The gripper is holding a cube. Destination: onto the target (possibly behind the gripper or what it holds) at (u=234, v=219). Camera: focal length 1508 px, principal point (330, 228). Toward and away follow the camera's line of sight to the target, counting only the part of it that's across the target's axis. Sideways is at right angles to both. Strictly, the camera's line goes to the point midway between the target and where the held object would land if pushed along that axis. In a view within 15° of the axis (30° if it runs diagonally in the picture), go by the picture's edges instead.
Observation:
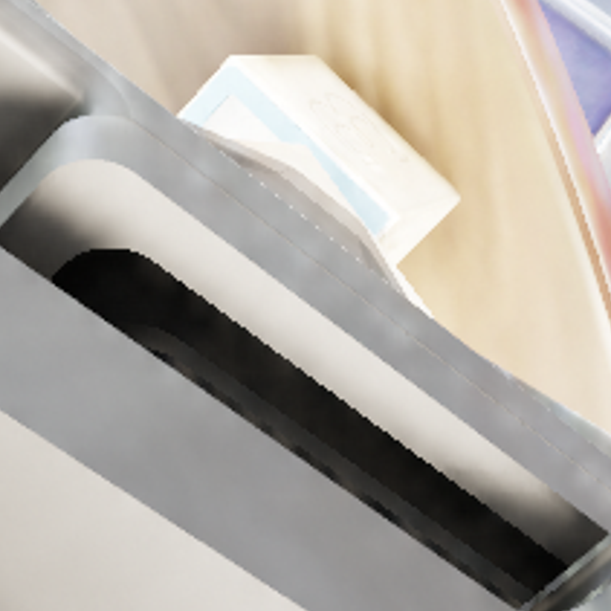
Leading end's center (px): (288, 317)
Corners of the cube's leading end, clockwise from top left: (132, 289), (304, 139), (458, 346), (273, 490)
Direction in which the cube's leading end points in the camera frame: [0.37, -0.06, 0.93]
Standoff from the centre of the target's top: 4.1 mm
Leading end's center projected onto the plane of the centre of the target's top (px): (300, 309)
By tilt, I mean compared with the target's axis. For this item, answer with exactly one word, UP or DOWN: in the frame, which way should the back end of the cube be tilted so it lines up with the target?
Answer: DOWN
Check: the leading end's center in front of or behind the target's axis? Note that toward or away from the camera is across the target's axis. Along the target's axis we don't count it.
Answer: In front
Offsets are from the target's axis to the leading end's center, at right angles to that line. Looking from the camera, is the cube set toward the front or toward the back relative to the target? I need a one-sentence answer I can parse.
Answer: It is set toward the front.
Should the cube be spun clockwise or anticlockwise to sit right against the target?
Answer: anticlockwise
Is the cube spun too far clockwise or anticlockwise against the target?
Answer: clockwise
